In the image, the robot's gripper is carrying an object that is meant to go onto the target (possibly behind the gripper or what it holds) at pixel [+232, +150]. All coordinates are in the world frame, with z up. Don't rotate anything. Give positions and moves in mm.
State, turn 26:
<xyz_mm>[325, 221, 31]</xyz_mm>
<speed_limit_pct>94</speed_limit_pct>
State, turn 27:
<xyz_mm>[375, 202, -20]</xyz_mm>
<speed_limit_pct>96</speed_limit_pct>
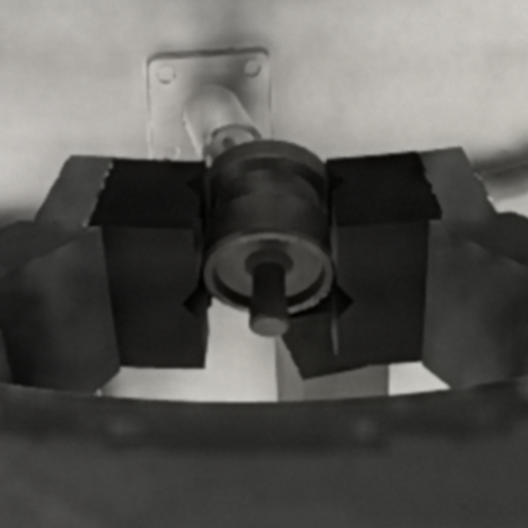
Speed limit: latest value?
96%
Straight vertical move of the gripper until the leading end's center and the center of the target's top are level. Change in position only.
[0, 0, -11]
